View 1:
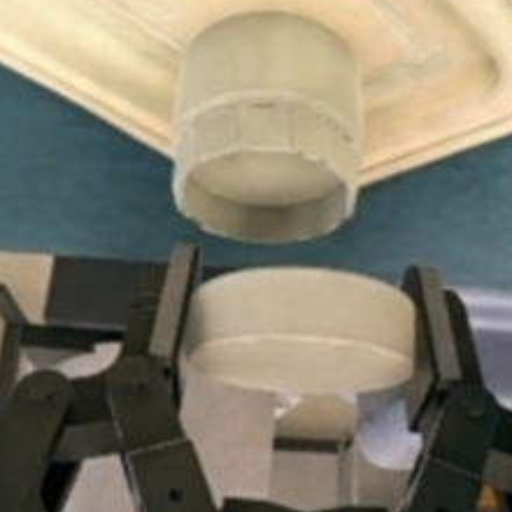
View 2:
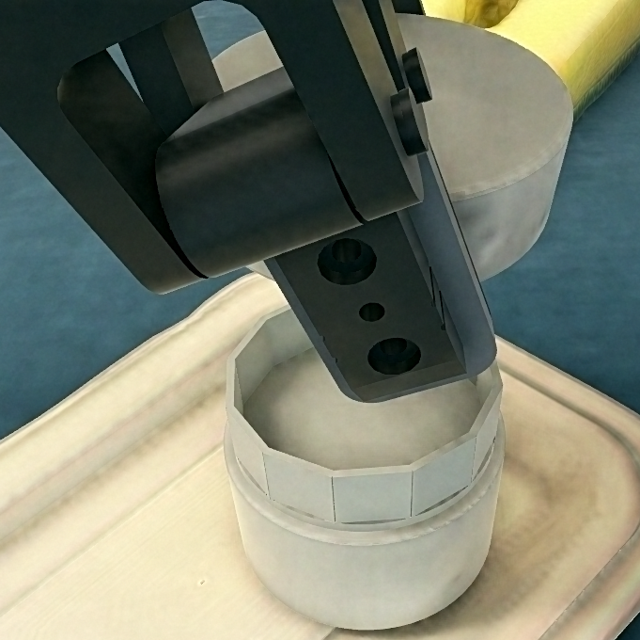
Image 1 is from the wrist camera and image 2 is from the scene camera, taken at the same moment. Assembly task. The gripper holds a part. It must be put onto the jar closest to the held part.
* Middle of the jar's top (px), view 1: [264, 200]
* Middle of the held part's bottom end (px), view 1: [303, 307]
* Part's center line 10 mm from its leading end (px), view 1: [301, 346]
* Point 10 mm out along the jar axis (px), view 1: [262, 234]
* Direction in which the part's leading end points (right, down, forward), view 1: [0.07, -0.95, 0.30]
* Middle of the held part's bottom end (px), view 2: [370, 191]
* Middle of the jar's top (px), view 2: [359, 370]
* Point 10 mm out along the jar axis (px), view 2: [358, 326]
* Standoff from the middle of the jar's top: 27.7 mm
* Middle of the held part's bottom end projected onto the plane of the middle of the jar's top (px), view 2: [372, 328]
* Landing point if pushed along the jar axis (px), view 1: [306, 208]
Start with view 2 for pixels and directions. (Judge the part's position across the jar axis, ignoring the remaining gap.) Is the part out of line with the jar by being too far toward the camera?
No
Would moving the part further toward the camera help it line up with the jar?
Yes
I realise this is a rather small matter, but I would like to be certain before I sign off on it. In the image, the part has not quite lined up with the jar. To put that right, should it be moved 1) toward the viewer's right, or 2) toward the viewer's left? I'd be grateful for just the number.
2
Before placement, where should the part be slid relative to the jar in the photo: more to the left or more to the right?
It should be slid more to the left.
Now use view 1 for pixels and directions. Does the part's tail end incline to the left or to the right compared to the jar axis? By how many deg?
1 degree left
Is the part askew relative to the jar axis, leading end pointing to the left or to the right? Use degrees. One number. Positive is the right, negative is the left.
+1
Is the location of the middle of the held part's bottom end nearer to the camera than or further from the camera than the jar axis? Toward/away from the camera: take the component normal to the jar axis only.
Further
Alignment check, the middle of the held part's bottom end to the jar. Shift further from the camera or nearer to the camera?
Nearer
